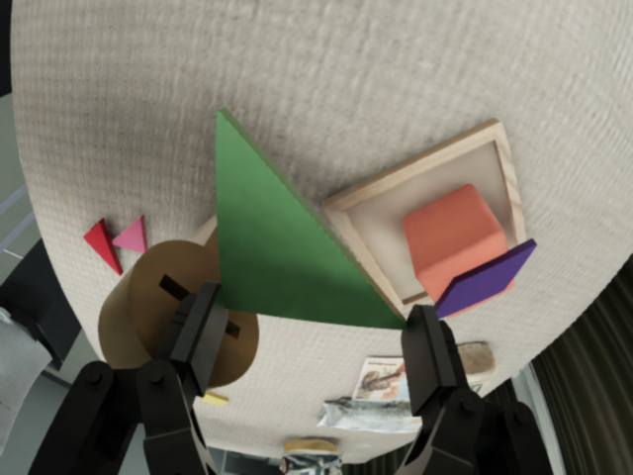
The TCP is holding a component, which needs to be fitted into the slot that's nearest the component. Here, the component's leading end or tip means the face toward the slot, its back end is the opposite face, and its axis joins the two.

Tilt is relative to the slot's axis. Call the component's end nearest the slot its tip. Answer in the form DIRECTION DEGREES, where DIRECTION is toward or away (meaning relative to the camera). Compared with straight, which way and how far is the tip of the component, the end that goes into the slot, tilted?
toward 3
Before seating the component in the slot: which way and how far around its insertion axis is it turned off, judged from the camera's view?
clockwise 4°
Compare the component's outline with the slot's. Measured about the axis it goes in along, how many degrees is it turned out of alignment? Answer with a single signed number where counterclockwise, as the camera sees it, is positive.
-4 degrees
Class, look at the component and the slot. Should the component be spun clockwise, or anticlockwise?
anticlockwise
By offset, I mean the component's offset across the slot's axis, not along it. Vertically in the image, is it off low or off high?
Low
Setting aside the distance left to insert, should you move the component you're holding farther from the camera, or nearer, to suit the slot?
Farther
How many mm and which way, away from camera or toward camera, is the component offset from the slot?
2.6 mm toward the camera.
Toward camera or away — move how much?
2.6 mm away from the camera.
